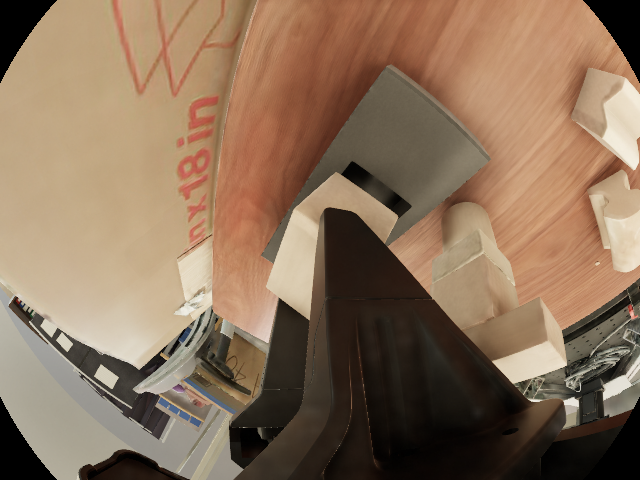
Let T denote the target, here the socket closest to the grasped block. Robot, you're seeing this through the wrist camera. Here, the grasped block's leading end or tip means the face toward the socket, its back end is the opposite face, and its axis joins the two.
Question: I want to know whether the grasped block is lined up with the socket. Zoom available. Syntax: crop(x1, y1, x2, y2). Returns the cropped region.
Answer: crop(230, 70, 460, 300)
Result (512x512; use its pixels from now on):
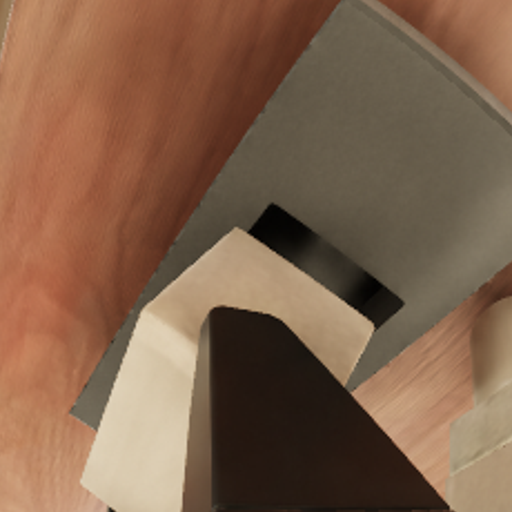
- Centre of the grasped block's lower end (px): [240, 372]
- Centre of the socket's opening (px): [251, 347]
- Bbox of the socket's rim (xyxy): [135, 200, 406, 447]
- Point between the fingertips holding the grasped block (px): [177, 430]
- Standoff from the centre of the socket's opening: 8 mm
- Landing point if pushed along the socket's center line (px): [250, 347]

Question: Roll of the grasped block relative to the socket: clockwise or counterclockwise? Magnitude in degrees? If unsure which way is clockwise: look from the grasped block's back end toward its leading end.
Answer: 8° counterclockwise

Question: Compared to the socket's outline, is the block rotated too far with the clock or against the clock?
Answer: against

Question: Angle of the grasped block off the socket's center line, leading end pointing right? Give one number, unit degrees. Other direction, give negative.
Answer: 11

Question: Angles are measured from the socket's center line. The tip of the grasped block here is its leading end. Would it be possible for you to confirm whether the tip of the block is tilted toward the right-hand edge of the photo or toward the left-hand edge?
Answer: It is tilted toward the right-hand edge.

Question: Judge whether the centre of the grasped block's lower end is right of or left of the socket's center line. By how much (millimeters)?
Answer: 0 mm
